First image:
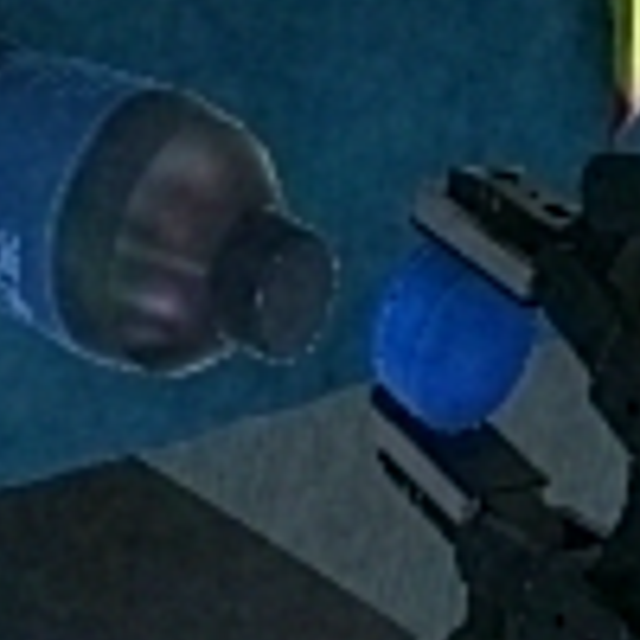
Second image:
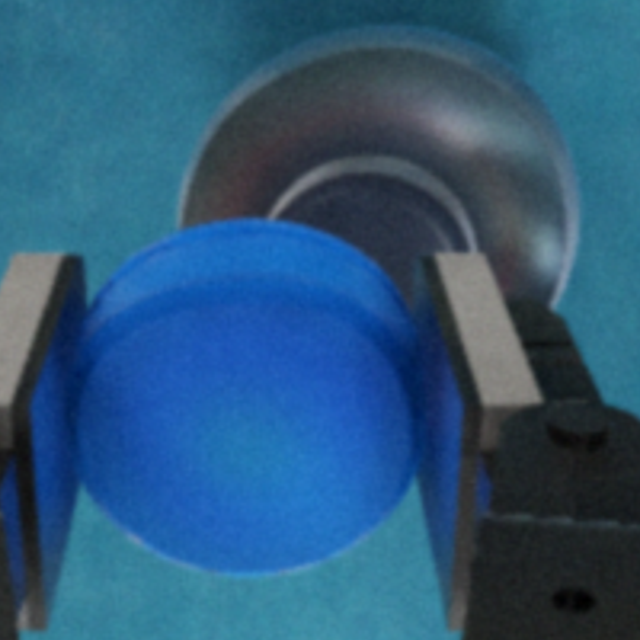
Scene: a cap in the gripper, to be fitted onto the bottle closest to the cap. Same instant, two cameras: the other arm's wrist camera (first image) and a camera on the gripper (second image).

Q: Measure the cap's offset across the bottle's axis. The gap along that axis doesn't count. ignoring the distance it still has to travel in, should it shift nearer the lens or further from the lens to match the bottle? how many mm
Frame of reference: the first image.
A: further from the lens, 5 mm

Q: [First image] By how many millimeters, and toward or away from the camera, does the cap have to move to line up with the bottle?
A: 5 mm away from the camera.

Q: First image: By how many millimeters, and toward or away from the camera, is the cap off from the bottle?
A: 5 mm toward the camera.

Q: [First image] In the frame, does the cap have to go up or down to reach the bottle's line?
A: It has to go down in the frame.

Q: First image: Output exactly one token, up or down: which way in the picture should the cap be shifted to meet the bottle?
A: down

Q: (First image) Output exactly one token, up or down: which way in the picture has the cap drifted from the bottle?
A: up

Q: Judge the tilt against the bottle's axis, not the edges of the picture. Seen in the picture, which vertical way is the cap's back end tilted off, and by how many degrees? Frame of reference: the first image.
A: Down, 11°

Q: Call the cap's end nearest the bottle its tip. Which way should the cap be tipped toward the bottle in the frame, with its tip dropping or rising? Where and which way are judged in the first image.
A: dropping

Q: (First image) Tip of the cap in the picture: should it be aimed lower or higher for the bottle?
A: lower

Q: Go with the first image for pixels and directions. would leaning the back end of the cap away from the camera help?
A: yes

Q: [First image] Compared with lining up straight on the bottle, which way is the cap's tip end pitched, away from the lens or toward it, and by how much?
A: Away from the lens, 9°
